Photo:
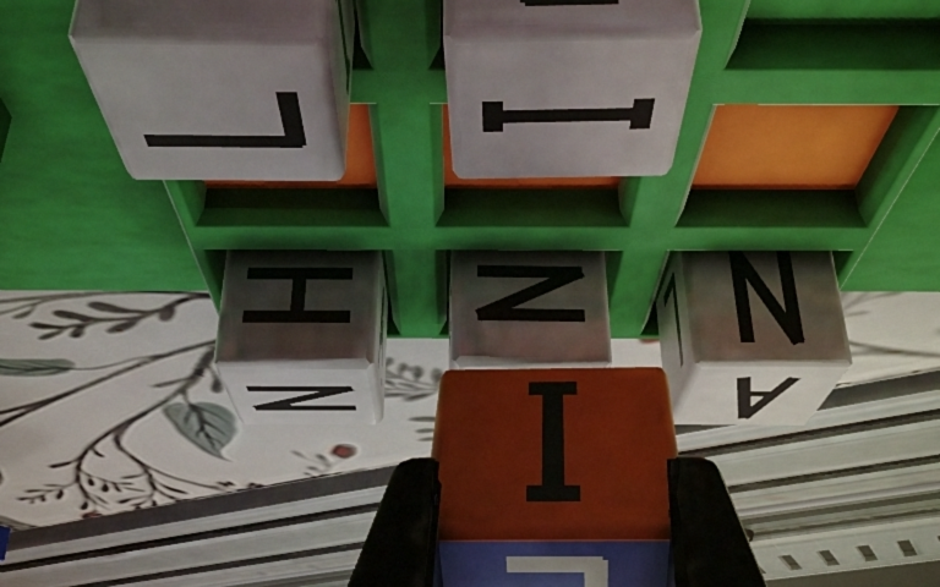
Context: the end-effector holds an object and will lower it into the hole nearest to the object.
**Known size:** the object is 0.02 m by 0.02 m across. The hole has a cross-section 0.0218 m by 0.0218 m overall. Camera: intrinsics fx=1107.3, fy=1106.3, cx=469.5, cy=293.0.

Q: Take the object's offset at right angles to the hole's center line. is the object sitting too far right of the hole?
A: yes
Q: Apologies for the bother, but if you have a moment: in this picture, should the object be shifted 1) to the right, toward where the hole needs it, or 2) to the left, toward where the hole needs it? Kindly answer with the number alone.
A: 2
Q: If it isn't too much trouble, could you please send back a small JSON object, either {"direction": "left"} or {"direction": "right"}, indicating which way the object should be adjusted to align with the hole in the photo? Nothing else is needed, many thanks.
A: {"direction": "left"}
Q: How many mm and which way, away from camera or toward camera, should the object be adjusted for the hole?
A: 5.9 mm away from the camera.
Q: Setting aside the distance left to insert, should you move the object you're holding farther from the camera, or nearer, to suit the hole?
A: Farther
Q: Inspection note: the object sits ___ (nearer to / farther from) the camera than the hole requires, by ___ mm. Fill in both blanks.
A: Nearer to, 5.9 mm
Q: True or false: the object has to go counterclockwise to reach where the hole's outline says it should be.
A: False.
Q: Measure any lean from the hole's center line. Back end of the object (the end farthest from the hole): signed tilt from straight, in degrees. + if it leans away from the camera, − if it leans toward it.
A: -26°
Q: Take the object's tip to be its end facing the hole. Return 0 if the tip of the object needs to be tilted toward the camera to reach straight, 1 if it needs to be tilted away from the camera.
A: 0
